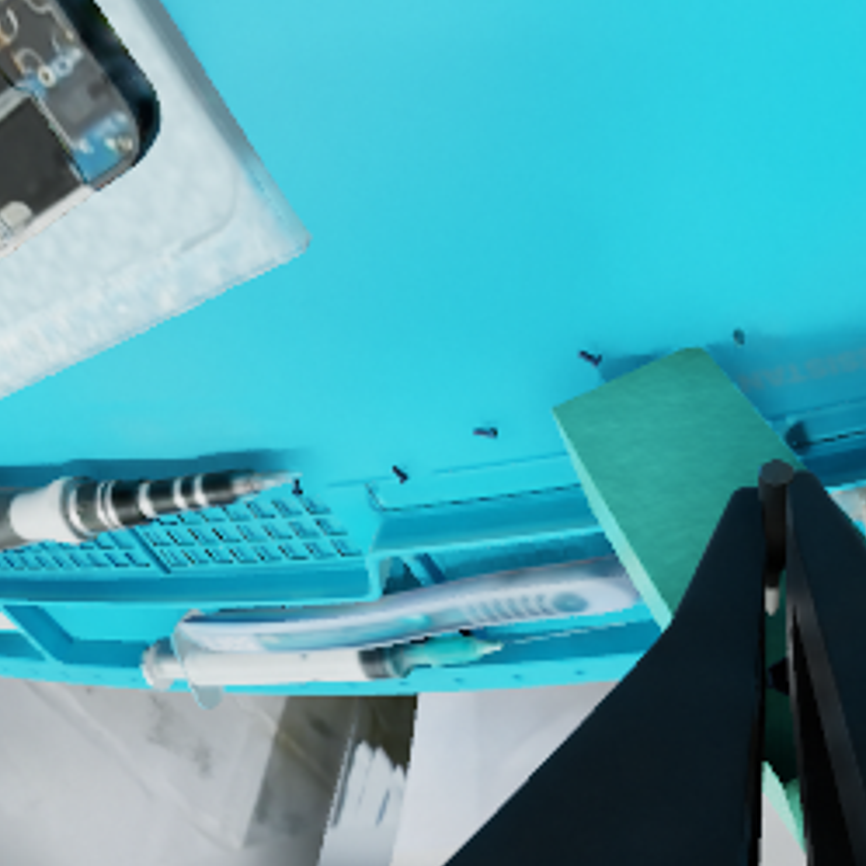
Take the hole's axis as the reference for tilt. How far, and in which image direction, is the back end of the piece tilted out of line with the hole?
9° to the right
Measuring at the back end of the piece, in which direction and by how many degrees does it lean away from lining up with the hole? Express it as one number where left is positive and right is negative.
-9°
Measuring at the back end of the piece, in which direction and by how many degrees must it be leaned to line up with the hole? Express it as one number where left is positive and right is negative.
+9°
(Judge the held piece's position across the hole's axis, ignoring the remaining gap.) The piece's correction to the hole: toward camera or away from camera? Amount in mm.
Toward camera, 9.3 mm.
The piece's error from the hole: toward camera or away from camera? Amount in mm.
Away from camera, 9.3 mm.
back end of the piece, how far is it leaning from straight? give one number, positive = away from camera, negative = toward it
-2°
